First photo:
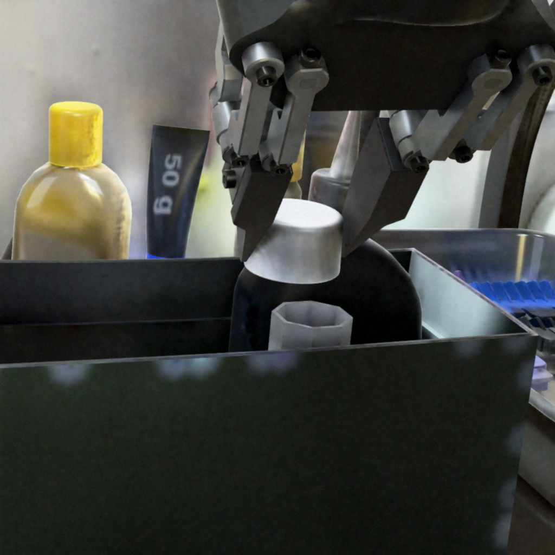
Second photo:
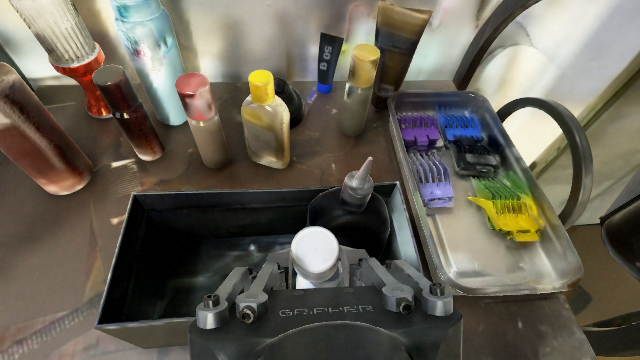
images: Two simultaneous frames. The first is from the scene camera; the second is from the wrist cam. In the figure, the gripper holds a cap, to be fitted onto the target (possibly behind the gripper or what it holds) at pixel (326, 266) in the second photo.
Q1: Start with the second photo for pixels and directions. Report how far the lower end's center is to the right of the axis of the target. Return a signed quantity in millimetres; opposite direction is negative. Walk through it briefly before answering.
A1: Lower end at (315, 258), target at (326, 266)
Gap along the axis ≈ 17.1 mm
Pushed straight on, it lands at (314, 267)
Its miss has a component of 12.2 px to the left
Scale that way ≈ 1.37 px/mm
Offset = 12.2 / 1.37 = 8.9 mm
Final answer: -8.9

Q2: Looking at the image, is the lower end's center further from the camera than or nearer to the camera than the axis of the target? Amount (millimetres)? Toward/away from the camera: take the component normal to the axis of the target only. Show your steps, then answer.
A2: The second photo: lower end at (315, 258), target at (326, 266)
The first photo: lower end at (291, 267), target at (313, 314)
Let g be the gap along the axis, d the offset away from the second photo's camera, and s the offset to the right in the second photo
s ≈ -8.9 mm
In the second photo it looks 3.3 mm out along the axis: 0.35 g + 0.94 d + 0.05 s = 3.3
In the first photo it looks 14.8 mm out along the axis: 0.94 g + 0.34 d + 0.05 s = 14.8
Solving: g = 17.1 mm, d = -2.4 mm
Final answer: 2.4 mm nearer

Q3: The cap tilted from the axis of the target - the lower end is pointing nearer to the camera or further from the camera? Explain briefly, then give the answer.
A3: If it were straight, the cap would be seen about 21° from end-on
It's seen about 19° from end-on
Its top leans 21 - 19 = 2° nearer to the camera, so its lower end points further from the camera
Final answer: Further

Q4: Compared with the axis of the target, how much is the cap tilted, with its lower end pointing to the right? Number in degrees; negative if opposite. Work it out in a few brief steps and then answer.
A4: Lower end at (315, 258)
10 mm back along its center line: (315, 253)
If it were straight, that would be at (315, 253)
The difference has a component of 0.2 px to the left
At about 1.5 px/mm, that's 0.2 / 1.5 = 0.1 mm
Its top leans asin(0.1 / 10) = 1° that way, so its lower end points to the right
Final answer: 1
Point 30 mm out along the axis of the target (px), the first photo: (321, 229)
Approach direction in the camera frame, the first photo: [-0.09, 0.94, 0.32]
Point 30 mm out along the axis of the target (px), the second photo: (330, 250)
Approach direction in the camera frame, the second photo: [-0.06, 0.56, 0.82]
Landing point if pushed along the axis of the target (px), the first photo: (287, 315)

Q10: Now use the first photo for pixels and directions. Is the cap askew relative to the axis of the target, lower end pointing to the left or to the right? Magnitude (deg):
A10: 0 deg

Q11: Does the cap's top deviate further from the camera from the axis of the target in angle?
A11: No

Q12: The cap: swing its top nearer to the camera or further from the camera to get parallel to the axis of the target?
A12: Further
